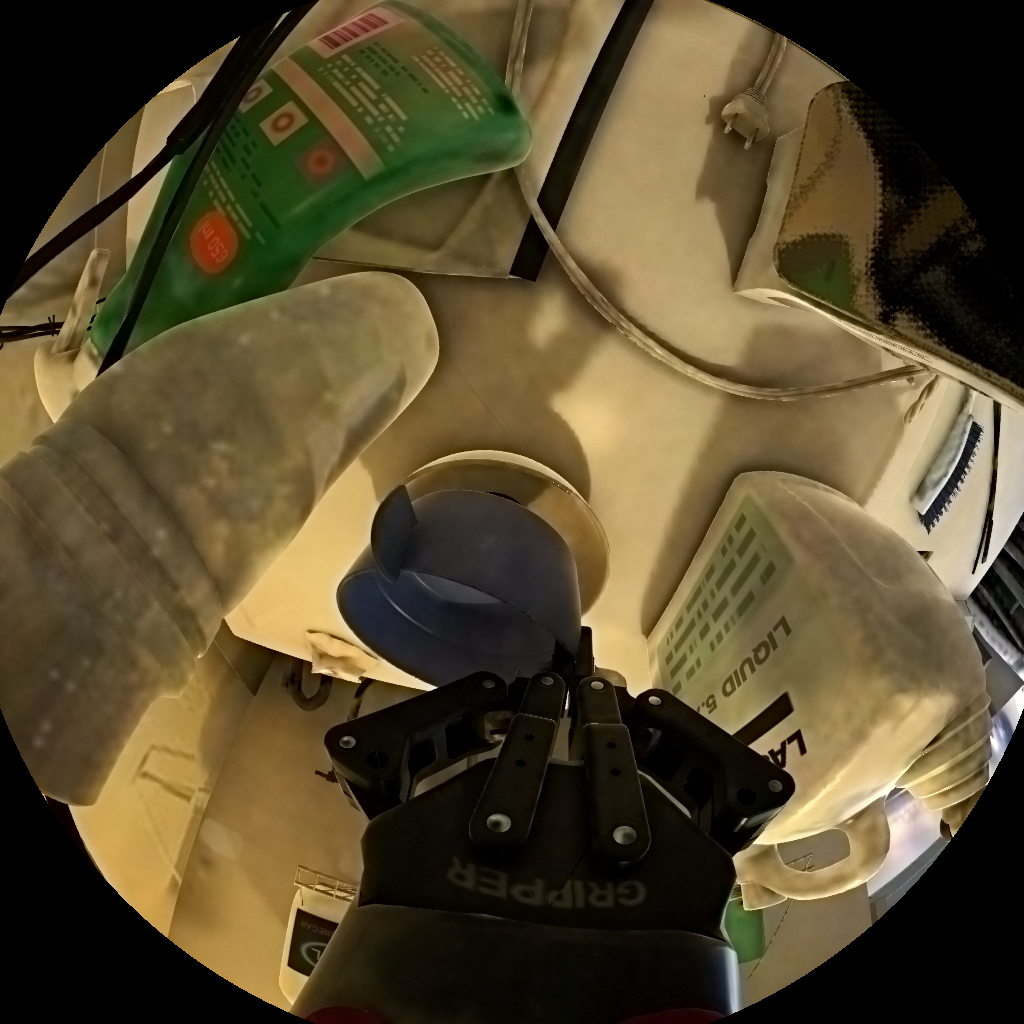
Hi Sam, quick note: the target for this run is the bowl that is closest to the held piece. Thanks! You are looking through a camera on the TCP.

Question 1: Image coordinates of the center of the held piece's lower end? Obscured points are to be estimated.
(482, 562)
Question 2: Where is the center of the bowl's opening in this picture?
(487, 570)
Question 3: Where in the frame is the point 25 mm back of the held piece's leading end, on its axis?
(467, 601)
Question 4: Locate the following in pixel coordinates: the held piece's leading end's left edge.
(397, 536)
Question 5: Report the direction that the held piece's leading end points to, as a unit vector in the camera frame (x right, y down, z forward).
[0.23, -0.64, 0.73]
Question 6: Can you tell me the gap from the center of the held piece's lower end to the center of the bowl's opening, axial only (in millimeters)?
15.0
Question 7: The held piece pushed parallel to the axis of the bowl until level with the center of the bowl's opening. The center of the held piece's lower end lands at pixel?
(485, 542)
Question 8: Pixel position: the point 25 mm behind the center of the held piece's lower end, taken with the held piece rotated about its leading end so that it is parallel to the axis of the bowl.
(476, 599)
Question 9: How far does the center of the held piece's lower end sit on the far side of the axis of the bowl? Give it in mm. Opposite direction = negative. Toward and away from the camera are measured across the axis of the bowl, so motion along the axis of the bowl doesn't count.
-20.8
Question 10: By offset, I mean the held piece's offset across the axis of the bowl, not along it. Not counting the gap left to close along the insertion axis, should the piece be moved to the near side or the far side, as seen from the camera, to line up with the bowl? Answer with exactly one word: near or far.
far
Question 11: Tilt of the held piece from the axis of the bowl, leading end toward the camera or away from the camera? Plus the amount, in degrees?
7 degrees toward
